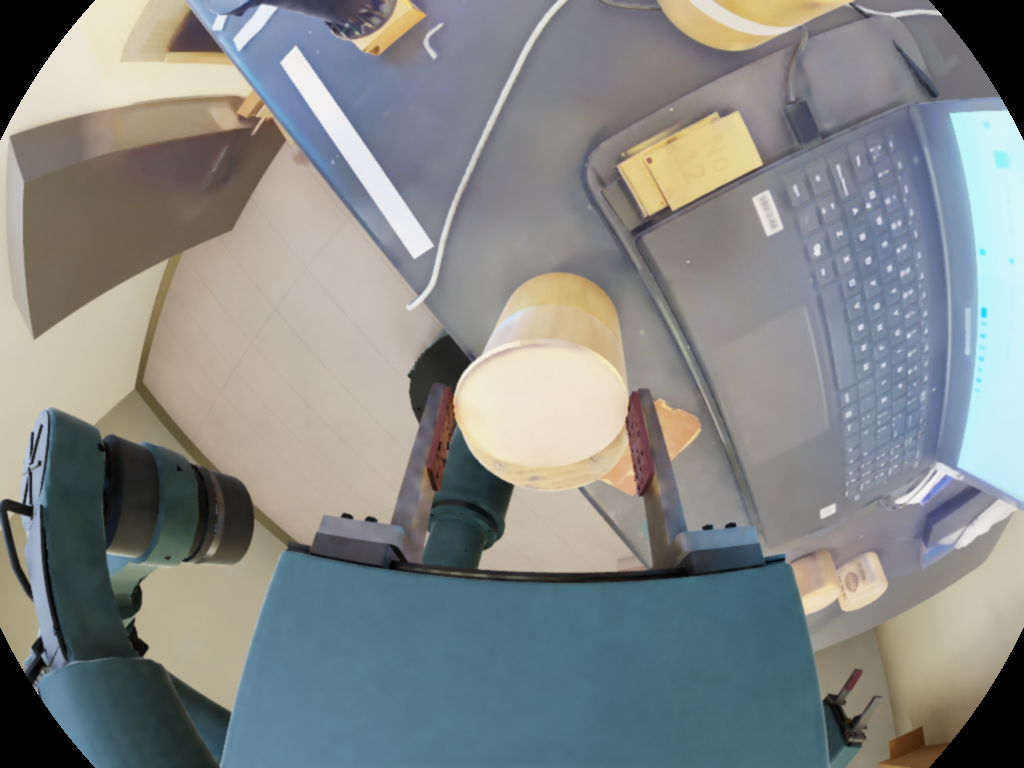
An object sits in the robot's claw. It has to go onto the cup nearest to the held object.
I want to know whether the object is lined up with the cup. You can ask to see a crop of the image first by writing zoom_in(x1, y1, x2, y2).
zoom_in(380, 210, 730, 560)
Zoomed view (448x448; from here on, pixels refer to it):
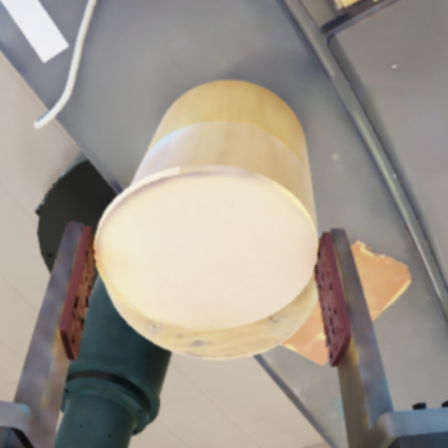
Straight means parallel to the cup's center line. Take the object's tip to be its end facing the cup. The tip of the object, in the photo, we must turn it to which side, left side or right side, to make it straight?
right
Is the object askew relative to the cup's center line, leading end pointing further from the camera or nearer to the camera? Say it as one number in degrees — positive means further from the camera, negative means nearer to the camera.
-6
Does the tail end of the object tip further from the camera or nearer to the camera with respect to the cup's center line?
further
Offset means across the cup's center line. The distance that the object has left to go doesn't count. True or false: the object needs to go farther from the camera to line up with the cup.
True
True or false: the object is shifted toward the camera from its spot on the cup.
True
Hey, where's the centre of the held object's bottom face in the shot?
[205, 256]
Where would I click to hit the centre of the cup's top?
[207, 295]
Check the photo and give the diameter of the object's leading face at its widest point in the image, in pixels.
220
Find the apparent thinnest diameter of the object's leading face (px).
160
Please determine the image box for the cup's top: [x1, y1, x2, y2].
[111, 211, 306, 360]
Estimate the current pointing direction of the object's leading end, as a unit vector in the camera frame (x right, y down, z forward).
[0.05, -0.65, 0.75]
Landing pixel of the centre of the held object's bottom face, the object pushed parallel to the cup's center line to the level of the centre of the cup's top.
[208, 240]
